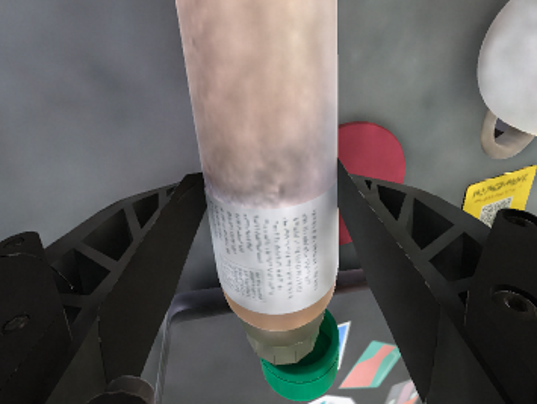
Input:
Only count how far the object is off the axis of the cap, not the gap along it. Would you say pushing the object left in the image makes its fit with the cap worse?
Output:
Yes

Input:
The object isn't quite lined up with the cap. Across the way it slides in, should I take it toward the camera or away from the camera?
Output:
away

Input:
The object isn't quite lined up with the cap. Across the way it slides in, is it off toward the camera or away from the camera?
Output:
toward

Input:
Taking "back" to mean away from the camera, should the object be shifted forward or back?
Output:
back

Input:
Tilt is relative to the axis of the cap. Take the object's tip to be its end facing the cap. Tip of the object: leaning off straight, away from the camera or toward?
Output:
Away
